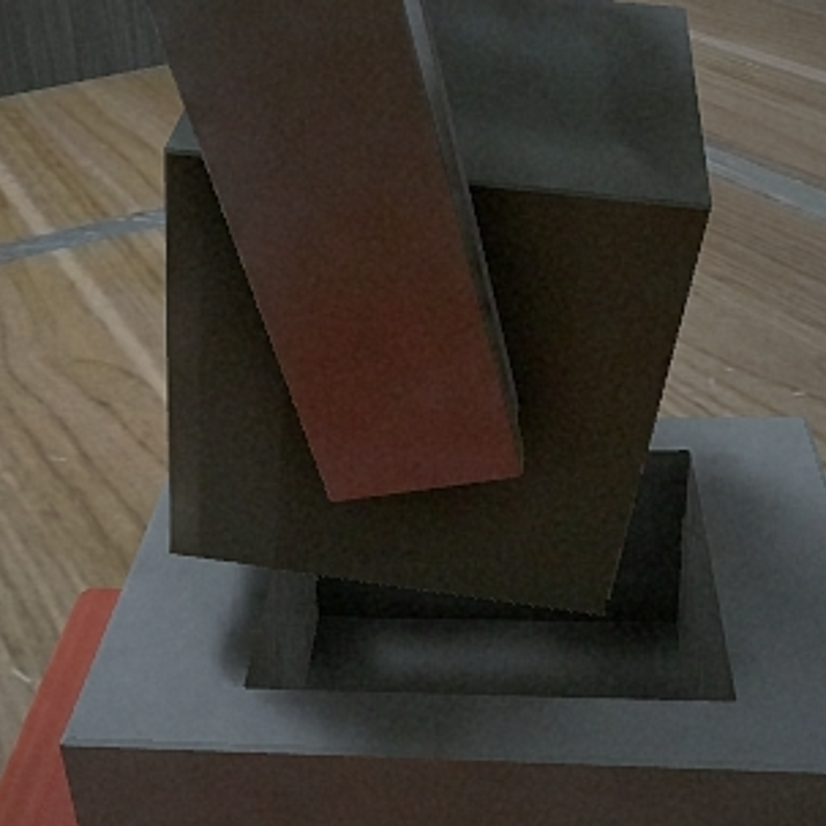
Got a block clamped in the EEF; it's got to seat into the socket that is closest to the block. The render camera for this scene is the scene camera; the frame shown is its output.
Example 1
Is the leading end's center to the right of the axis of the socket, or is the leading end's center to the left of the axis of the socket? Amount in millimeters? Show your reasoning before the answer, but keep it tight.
Leading end at [404, 456], socket at [487, 558]
Gap along the axis ≈ 13.9 mm
Pushed straight in, it lands at [408, 540]
Its miss has a component of 78.9 px to the left
Scale that way ≈ 7.21 px/mm
Offset = 78.9 / 7.21 = 10.9 mm
Answer: 10.9 mm left

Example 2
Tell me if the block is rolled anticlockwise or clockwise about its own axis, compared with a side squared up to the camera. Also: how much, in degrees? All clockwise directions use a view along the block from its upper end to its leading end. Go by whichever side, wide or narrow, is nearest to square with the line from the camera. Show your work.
Across its leading end, its midline runs from [211, 431] to [604, 482]
Square to the camera, that would run from [210, 434] to [604, 478]
So it's rolled about 2° clockwise
Answer: 2° clockwise

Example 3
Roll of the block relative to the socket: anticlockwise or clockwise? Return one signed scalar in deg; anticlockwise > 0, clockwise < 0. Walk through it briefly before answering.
Across its leading end, its midline runs from [211, 431] to [604, 482]
Matched to the socket, that would run from [210, 433] to [604, 479]
So it's rolled about 1° clockwise
Answer: -1

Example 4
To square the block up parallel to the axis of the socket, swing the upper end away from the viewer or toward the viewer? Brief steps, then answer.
If it were straight, the block would be seen about 60° from end-on
It's seen about 54° from end-on
Its upper end leans 60 - 54 = 6° toward the viewer, so its leading end points away from the viewer
Answer: away

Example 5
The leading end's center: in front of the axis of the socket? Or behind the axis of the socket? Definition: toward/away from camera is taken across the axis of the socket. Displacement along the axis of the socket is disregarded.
behind

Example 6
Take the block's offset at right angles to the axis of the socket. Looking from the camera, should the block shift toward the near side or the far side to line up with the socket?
Near side

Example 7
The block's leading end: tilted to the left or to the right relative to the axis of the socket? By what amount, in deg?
8° left

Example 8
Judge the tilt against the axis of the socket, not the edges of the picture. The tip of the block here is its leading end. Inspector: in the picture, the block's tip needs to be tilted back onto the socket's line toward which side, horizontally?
Right

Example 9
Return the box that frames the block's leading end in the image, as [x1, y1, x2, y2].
[168, 329, 605, 618]

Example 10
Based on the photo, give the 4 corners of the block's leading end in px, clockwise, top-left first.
[247, 329], [603, 372], [605, 618], [168, 555]

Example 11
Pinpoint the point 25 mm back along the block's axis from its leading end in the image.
[423, 296]

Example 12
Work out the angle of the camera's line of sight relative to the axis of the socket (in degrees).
56
